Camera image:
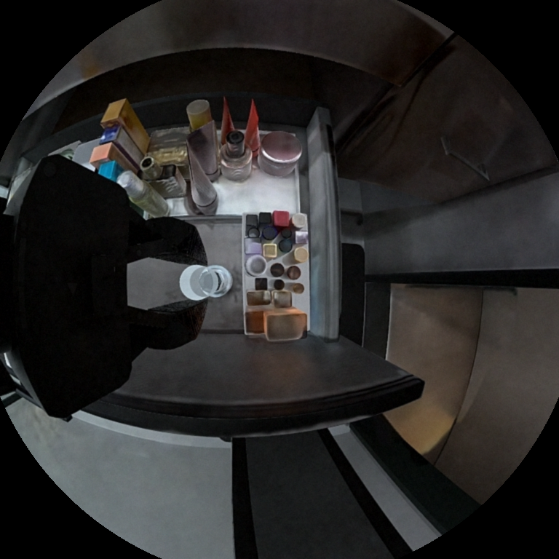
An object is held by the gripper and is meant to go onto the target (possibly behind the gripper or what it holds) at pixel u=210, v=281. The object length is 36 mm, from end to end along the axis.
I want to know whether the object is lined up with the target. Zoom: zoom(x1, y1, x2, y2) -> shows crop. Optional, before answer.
zoom(160, 240, 260, 340)
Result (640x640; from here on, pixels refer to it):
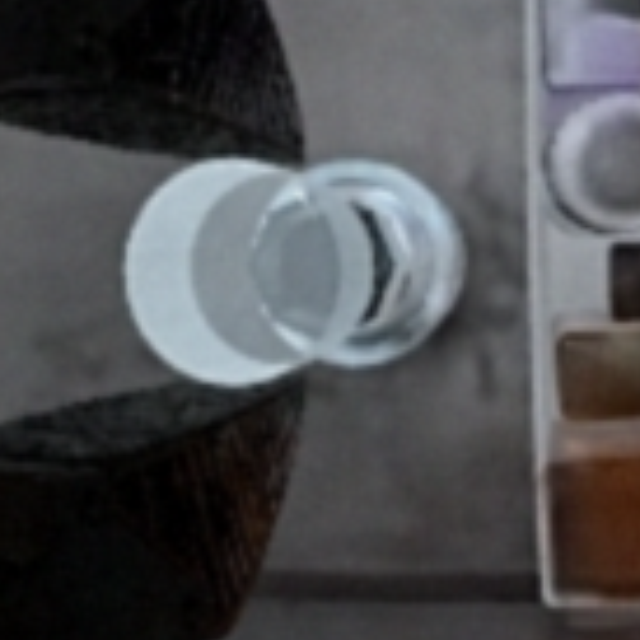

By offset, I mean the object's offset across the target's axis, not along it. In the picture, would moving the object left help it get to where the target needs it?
No

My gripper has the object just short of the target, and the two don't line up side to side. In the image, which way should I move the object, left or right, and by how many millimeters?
Right, 4.7 mm

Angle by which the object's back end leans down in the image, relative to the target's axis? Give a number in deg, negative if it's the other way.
0
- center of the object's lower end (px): (280, 268)
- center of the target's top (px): (320, 266)
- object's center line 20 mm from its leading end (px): (254, 270)
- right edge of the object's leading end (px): (374, 268)
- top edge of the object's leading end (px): (281, 172)
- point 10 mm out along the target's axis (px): (310, 267)
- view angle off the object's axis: 12°
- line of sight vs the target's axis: 9°
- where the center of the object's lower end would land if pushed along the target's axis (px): (293, 267)
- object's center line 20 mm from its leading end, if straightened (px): (255, 270)
